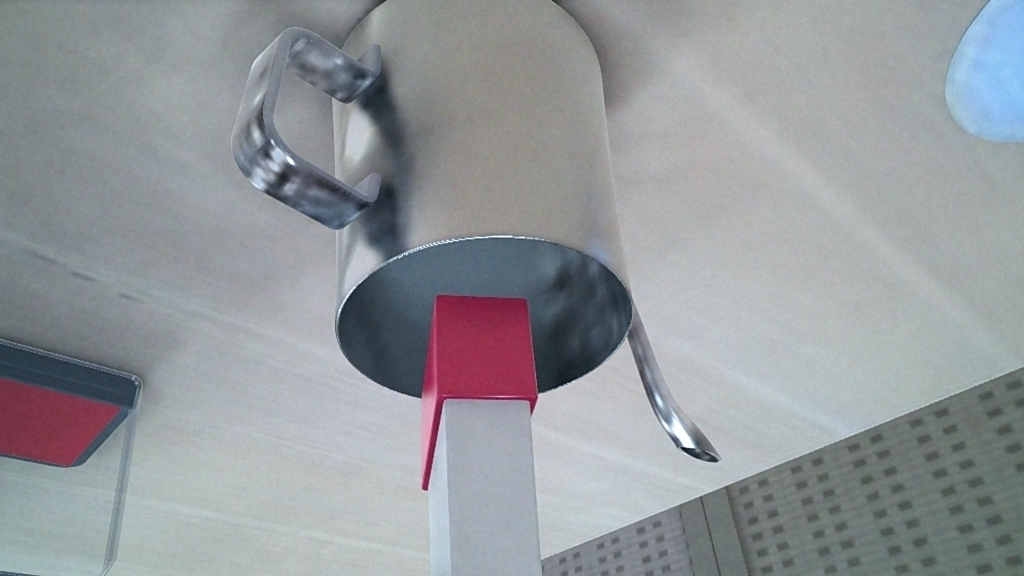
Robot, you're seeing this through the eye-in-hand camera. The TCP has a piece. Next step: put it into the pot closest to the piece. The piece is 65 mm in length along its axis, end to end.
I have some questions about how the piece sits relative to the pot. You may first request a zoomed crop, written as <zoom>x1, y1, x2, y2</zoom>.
<zoom>50, 6, 620, 576</zoom>
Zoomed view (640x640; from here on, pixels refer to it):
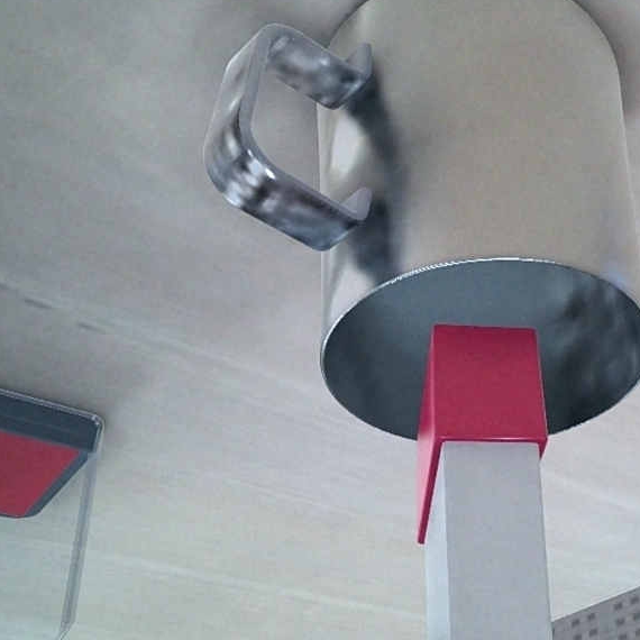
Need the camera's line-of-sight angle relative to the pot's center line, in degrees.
57
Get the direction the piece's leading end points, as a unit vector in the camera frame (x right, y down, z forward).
[-0.07, -0.77, 0.63]
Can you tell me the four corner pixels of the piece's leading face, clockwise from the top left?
(433, 322), (536, 327), (503, 443), (416, 441)
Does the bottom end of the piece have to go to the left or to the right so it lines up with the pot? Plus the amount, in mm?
3.8 mm right
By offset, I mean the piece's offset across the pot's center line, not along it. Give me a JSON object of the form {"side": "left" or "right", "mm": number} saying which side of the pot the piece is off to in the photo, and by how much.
{"side": "left", "mm": 3.8}
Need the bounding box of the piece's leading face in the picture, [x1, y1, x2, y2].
[416, 322, 536, 443]
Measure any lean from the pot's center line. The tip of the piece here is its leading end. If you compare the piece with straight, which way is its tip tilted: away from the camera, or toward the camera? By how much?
Away from the camera, 2 degrees
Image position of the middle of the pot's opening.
(490, 366)
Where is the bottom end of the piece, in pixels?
(471, 389)
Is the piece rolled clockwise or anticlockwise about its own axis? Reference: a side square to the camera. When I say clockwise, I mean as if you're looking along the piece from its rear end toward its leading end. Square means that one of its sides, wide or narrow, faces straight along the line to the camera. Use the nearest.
clockwise
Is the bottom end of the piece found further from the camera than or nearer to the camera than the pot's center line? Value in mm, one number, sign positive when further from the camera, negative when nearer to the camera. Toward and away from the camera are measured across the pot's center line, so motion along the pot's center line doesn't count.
-0.7
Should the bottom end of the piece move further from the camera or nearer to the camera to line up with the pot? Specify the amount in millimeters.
0.7 mm further
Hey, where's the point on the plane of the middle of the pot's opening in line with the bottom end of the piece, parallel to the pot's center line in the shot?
(470, 365)
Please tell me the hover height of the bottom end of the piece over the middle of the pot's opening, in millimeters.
5.4
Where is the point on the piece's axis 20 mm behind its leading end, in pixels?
(476, 485)
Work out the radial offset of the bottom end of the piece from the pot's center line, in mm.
3.8
